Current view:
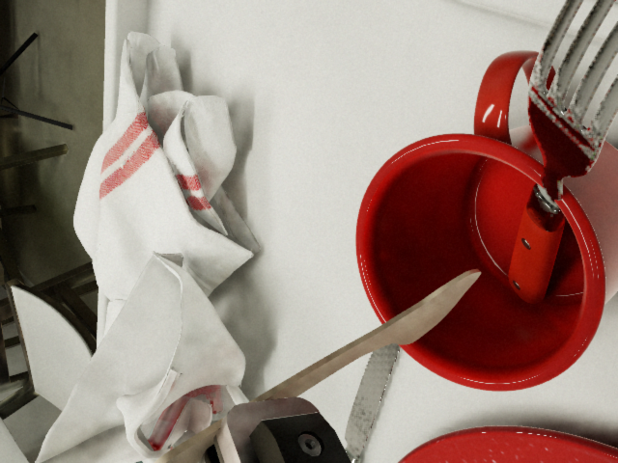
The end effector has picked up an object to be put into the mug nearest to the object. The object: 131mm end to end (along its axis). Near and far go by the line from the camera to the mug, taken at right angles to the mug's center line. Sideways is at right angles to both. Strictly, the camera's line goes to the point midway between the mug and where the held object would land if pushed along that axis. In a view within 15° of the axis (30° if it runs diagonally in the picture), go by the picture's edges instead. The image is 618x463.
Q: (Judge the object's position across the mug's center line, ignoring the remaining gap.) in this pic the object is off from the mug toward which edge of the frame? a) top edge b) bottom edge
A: b

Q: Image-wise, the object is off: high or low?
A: Low

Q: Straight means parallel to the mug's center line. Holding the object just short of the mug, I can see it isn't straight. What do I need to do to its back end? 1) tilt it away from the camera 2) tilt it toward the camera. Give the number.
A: 1

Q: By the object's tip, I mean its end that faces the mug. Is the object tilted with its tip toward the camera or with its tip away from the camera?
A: It's tilted 5.4° with its tip away from the camera.
